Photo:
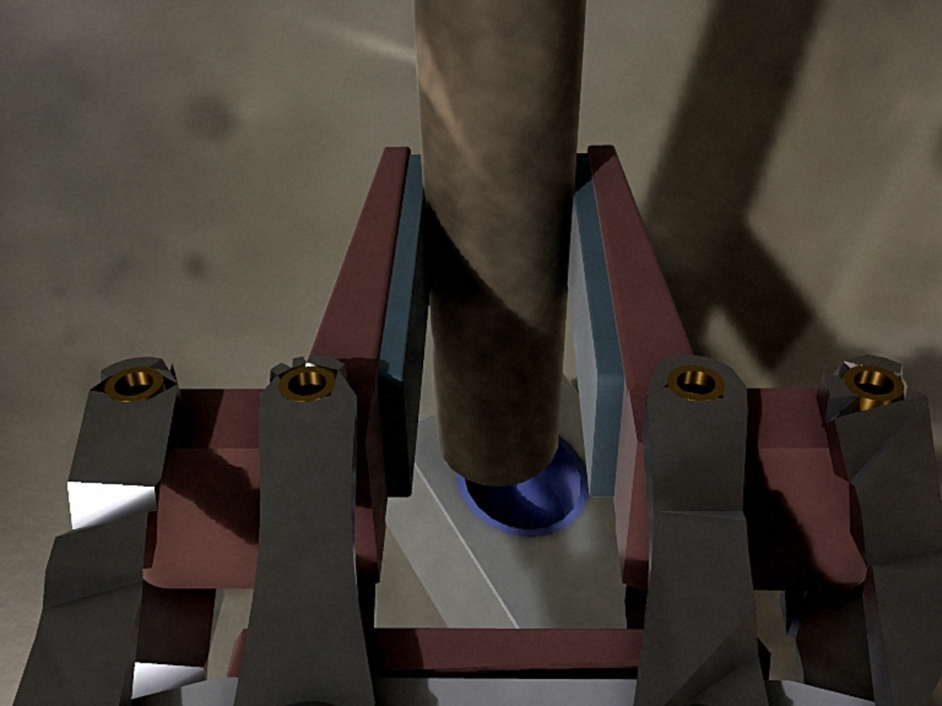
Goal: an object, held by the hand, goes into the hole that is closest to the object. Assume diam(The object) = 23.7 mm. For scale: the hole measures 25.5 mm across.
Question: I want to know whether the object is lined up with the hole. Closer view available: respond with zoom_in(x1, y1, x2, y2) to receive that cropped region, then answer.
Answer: zoom_in(240, 140, 790, 690)
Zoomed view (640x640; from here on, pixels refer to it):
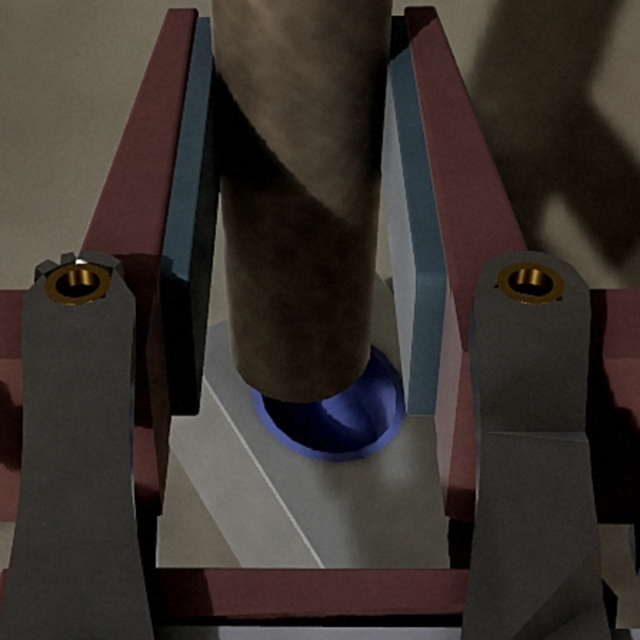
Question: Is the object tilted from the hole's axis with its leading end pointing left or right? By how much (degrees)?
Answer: Right, 10°
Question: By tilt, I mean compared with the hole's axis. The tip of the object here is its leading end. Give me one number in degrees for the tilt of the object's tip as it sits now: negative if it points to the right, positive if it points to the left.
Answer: -10°
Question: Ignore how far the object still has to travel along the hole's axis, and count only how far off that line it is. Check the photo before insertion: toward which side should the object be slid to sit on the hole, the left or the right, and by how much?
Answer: The right, 7.1 mm
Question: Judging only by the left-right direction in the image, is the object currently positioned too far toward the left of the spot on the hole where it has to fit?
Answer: Yes
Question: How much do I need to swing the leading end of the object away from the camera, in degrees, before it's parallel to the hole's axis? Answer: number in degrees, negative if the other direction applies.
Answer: 1
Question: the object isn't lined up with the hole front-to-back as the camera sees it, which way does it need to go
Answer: back, away from the camera
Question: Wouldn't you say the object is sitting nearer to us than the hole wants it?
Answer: Yes
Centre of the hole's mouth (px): [328, 391]
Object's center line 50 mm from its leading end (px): [300, 137]
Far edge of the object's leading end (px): [318, 302]
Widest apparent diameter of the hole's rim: 138 px
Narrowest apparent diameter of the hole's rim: 114 px
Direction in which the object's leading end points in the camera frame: [0.02, 0.67, 0.74]
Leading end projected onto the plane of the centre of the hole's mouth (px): [283, 406]
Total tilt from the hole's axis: 11°
